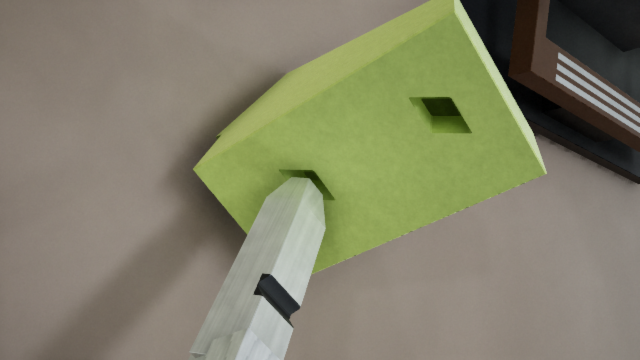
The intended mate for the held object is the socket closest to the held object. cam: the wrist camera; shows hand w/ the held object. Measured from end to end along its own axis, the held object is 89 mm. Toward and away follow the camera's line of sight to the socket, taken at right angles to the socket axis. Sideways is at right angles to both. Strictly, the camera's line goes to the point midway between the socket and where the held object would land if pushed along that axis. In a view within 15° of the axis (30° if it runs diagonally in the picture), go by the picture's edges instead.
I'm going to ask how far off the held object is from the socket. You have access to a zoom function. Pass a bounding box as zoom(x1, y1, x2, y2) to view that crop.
zoom(220, 140, 410, 330)
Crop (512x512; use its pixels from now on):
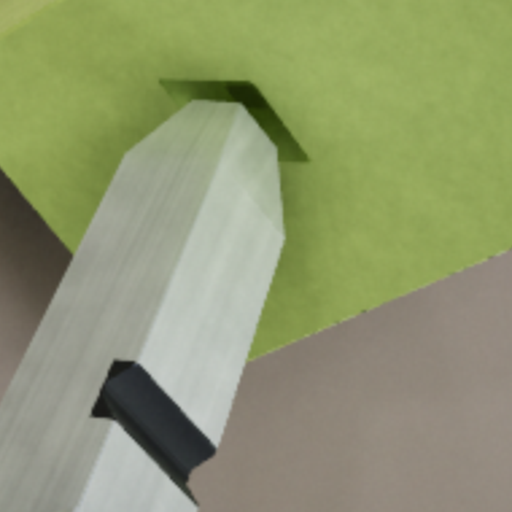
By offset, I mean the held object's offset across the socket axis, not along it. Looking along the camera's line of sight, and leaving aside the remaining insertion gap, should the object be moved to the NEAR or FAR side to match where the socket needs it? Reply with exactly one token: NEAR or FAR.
FAR
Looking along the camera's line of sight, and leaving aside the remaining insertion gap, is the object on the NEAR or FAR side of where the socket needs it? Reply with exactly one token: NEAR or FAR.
NEAR
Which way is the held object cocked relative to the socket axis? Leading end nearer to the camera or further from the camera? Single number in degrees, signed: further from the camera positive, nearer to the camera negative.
-5
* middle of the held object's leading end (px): (235, 123)
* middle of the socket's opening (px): (235, 121)
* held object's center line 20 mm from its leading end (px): (182, 252)
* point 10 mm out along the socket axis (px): (212, 173)
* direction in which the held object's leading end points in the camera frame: [0.21, -0.56, 0.80]
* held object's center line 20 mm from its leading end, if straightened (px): (185, 237)
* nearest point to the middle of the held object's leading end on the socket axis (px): (228, 136)
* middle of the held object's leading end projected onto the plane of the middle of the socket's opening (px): (241, 108)
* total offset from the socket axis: 2 mm
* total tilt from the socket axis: 5°
